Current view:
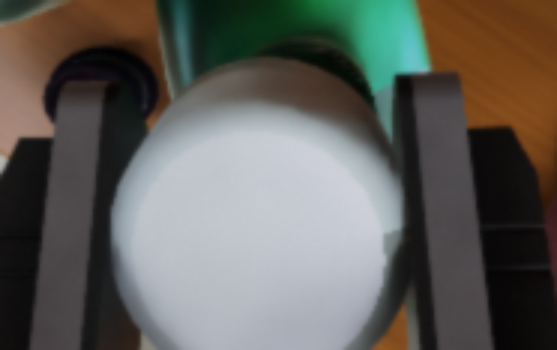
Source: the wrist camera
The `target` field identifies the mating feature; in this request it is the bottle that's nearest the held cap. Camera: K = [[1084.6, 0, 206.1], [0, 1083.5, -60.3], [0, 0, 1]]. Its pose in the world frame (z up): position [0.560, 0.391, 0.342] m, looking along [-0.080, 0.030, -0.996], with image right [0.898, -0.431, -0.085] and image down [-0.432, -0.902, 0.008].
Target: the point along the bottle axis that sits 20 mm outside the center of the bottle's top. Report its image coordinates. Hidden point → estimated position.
(300, 169)
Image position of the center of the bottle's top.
(300, 137)
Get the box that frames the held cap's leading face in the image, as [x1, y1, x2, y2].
[142, 56, 399, 309]
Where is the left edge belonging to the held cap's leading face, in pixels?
(142, 180)
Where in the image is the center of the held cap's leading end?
(269, 184)
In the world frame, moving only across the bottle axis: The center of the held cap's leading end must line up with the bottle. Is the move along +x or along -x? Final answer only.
+x
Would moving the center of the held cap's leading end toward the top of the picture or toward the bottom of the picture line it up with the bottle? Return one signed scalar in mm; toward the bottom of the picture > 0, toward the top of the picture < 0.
-2
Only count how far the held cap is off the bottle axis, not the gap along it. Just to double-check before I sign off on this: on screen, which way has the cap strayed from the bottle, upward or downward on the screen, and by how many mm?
Downward, 2 mm
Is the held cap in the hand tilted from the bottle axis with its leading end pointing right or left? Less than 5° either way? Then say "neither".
neither
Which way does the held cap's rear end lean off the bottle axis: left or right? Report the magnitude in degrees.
Left, 1°
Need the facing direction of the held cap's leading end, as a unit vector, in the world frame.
[0.05, 0.05, -1.00]
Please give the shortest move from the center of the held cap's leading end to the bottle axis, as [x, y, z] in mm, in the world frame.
[4.4, 0.5, 0.0]
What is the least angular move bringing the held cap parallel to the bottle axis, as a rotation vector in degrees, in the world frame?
[-3, 3, 0]
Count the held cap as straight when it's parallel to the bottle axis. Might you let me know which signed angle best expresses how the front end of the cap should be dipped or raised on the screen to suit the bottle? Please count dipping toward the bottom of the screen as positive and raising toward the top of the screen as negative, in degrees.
+4°
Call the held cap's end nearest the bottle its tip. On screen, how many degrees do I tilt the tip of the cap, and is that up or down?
4°, down
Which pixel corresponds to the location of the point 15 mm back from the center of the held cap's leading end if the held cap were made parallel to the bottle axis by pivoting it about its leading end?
(265, 216)
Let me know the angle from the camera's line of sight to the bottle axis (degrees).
11°
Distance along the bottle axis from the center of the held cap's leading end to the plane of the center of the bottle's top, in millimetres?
Hard to tell when looking along the axis: roughly 6 to 22 mm. A side view would settle it.
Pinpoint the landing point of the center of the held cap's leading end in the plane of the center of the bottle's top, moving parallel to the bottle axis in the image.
(272, 154)
